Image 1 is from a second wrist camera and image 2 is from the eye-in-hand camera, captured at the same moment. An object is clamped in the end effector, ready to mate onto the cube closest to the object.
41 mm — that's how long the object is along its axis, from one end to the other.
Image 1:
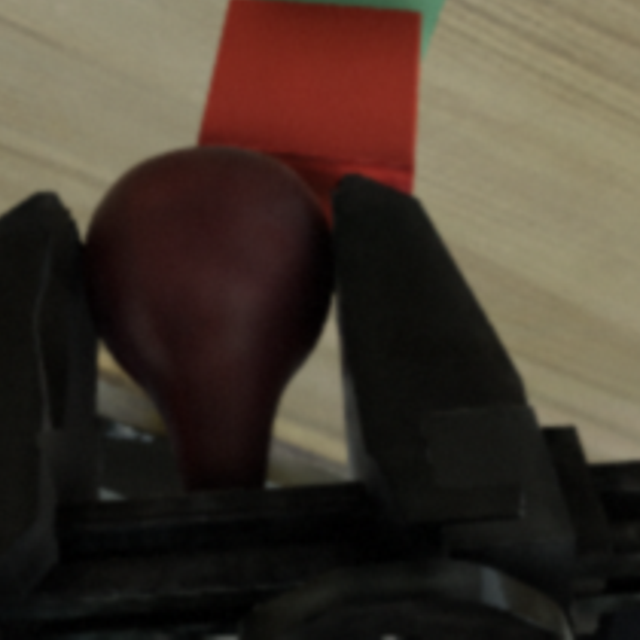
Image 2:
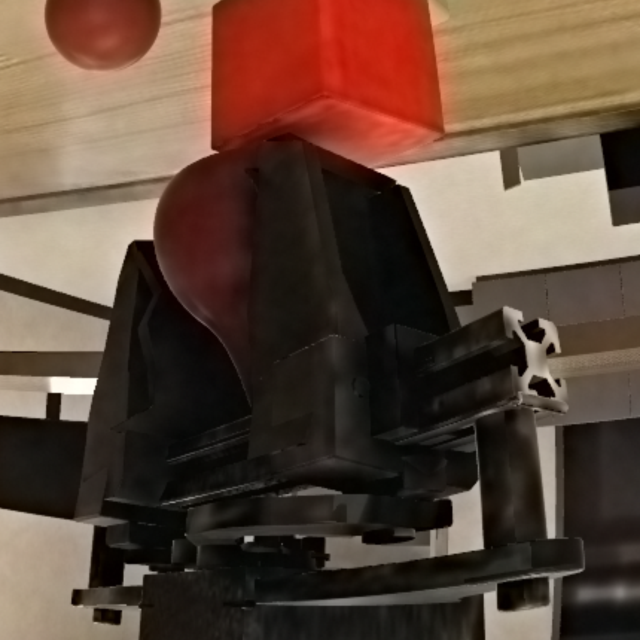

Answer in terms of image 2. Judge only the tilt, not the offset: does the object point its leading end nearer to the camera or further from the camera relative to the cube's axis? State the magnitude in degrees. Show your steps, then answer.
If it were straight, the object would be seen about 72° from end-on
It's seen about 62° from end-on
Its rear end leans 72 - 62 = 10° nearer to the camera, so its leading end points further from the camera
Answer: further, 10°

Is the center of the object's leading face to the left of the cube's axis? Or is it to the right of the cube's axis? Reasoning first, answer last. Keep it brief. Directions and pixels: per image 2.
Leading end at (243, 187), cube at (329, 144)
Gap along the axis ≈ 6.1 mm
Pushed straight on, it lands at (243, 155)
Its miss has a component of 86.0 px to the left
Scale that way ≈ 5.72 px/mm
Offset = 86.0 / 5.72 = 15.0 mm
Answer: left

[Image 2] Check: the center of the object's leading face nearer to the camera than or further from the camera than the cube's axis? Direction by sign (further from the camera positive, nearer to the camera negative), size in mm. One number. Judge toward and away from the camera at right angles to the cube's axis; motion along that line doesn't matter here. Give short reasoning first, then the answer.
Image 2: leading end at (243, 187), cube at (329, 144)
Image 1: leading end at (205, 208), cube at (305, 219)
Let g be the gap along the axis, d the offset away from image 2's camera, and s the offset to the right in image 2
s ≈ -15.0 mm
In image 2 it looks 6.9 mm out along the axis: 0.93 g + 0.36 d + 0.02 s = 6.9
In image 1 it looks -13.7 mm across the axis (right is positive): -0.71 d + 0.71 s = -13.7
Solving: g = 6.1 mm, d = 4.3 mm
Answer: +4.3

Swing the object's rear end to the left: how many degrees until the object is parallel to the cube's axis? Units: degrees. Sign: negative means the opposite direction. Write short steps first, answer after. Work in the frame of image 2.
Leading end at (243, 187)
10 mm back along its center line: (252, 239)
If it were straight, that would be at (242, 243)
The difference has a component of 10.1 px to the right
At about 5.88 px/mm, that's 10.1 / 5.88 = 1.7 mm
Its rear end leans asin(1.7 / 10) = 10° that way, so its leading end points to the left
Answer: +10
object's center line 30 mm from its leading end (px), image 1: (220, 423)
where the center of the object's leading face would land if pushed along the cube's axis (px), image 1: (212, 172)
